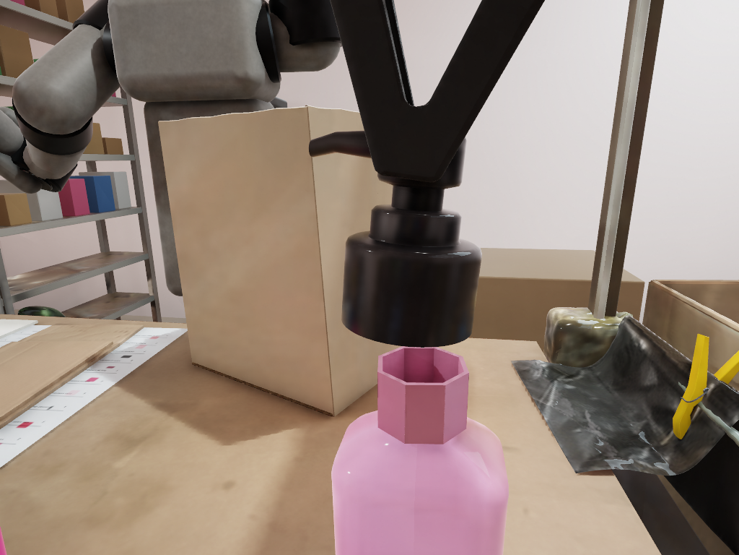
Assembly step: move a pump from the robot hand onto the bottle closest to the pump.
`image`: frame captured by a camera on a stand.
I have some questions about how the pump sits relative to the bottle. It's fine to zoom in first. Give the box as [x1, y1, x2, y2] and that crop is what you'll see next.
[240, 155, 640, 555]
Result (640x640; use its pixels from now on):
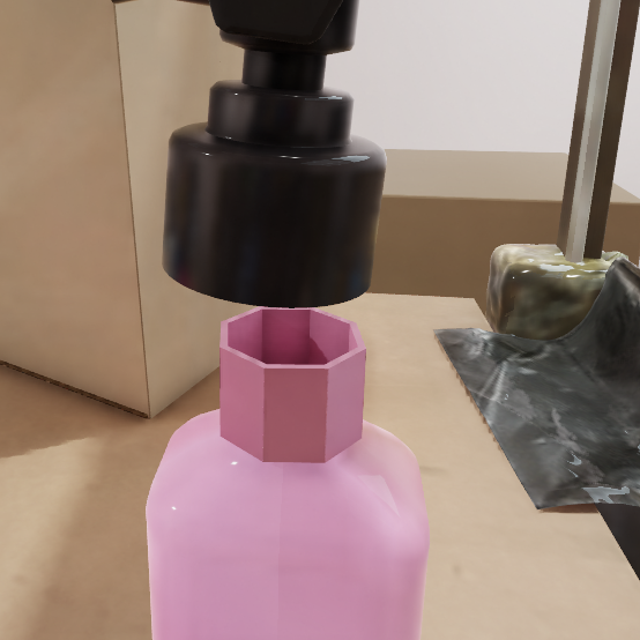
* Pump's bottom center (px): (265, 266)
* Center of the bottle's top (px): (290, 334)
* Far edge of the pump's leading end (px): (267, 236)
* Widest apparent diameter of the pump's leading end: 209 px
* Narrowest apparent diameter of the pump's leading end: 70 px
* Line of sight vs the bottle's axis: 64 degrees
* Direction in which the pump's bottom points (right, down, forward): [-0.07, 0.97, 0.24]
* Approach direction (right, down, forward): [0.01, 0.97, 0.25]
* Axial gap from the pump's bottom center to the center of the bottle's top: 19.8 mm
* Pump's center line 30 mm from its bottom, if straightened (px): (267, 89)
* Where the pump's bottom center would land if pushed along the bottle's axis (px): (264, 372)

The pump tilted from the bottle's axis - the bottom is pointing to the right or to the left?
Left

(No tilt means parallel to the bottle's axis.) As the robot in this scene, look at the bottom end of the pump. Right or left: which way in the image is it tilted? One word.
left

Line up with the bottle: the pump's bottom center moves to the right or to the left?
Right

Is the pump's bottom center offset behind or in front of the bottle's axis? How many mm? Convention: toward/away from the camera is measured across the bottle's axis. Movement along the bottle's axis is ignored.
In front, 15.5 mm

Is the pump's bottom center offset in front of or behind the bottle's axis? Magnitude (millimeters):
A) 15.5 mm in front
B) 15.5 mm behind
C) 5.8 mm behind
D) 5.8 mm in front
A
